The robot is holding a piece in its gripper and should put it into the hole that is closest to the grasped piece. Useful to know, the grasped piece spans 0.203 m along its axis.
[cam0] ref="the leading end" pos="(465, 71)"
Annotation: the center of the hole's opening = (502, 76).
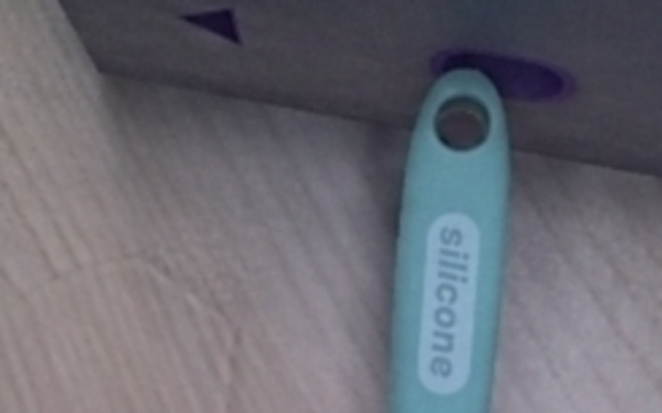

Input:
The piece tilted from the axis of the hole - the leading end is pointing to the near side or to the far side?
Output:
Near side

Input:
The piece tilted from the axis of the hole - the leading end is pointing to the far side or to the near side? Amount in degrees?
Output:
Near side, 4 degrees
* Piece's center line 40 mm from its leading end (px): (442, 364)

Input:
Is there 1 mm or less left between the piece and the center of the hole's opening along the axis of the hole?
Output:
Yes
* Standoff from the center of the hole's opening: 0.4 mm
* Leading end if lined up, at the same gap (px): (501, 78)
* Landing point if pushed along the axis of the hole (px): (465, 69)
